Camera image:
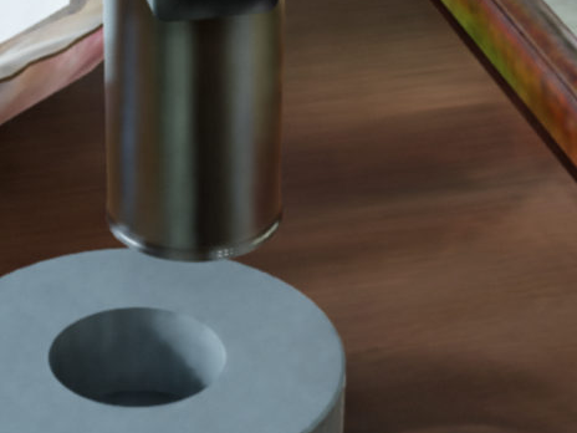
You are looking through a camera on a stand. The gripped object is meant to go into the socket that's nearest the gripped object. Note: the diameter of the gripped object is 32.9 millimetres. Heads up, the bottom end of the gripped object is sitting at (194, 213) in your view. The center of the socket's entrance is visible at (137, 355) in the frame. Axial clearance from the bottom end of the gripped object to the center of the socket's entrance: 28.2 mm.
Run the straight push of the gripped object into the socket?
Not yet. Swing the gripped object's rear end 2 deg away from the camera, pivoting on its bottom. Shift the gripped object 10.6 mm left and 5.4 mm toward the camera. Then slide it straight in.
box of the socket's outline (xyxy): [49, 307, 225, 407]
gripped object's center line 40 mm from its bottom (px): (193, 23)
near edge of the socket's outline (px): (136, 407)
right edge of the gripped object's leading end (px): (282, 213)
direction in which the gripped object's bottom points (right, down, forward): [0.00, 0.83, 0.55]
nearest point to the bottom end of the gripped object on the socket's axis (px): (136, 228)
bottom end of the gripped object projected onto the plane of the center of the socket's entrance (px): (193, 340)
